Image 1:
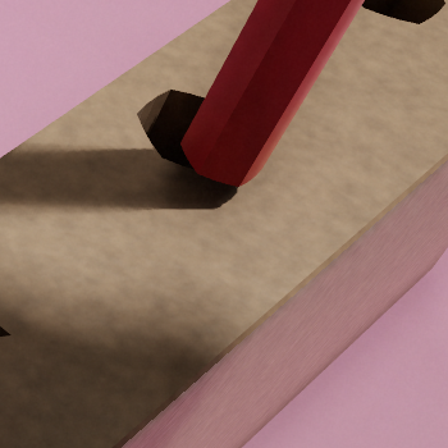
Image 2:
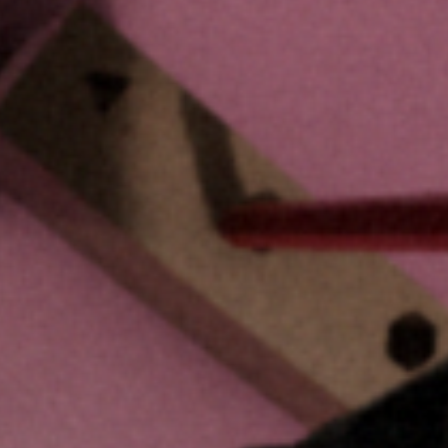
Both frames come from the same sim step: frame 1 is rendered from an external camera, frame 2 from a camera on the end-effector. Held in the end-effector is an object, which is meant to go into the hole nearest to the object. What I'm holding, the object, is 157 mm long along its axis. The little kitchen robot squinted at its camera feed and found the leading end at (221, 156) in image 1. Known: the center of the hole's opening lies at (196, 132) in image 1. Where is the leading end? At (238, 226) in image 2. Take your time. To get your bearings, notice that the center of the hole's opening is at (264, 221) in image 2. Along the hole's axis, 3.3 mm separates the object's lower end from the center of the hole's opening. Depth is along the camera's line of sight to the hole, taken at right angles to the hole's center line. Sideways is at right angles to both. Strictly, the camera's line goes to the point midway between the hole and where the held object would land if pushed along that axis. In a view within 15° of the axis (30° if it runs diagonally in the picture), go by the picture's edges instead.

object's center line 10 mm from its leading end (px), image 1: (262, 84)
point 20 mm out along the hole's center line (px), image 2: (304, 217)
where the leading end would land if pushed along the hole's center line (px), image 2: (232, 226)
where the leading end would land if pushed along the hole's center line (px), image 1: (209, 178)

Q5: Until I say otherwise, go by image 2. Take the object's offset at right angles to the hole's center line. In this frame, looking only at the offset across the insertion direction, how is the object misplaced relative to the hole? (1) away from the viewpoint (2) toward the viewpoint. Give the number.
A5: 2

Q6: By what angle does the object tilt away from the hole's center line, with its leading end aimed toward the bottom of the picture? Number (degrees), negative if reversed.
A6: -1
